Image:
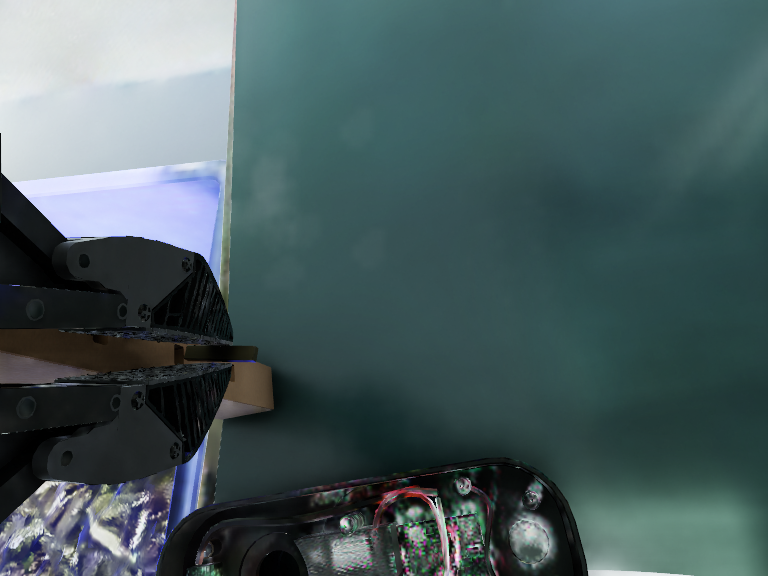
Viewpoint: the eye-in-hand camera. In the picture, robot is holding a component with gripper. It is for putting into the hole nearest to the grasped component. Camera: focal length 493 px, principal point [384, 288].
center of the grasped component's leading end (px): [187, 353]
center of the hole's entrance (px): [179, 355]
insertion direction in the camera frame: [-0.97, 0.21, 0.14]
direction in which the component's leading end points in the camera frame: [-0.98, 0.01, 0.19]
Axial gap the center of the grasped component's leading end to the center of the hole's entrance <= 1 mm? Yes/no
no
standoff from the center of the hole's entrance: 5.6 mm
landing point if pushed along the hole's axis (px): [174, 355]
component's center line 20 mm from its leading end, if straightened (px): [232, 343]
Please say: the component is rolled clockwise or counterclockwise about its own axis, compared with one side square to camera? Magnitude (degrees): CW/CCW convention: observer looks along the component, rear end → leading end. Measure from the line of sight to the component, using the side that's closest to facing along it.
Unclear from this view: probably between 27 deg clockwise and 2 deg counterclockwise. I'd look again from closer, or from another side.
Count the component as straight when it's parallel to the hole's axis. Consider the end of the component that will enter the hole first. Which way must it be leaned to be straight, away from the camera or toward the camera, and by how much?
Toward the camera, 2°
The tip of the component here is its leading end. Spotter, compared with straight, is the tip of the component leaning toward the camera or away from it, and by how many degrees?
Away from the camera, 2°
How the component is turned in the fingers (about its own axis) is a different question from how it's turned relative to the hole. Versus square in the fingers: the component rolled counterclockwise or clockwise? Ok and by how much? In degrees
Unclear from this view: somewhere between 25 deg clockwise and 3 deg counterclockwise. I'd look again from closer, or from another side.
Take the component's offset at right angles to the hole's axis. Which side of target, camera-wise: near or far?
Near.
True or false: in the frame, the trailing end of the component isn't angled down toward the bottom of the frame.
False
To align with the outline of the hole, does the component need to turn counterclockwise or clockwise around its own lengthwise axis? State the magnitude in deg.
Can't tell exactly from this view: probably between 16 deg clockwise and 13 deg counterclockwise. A closer look or another angle would help.
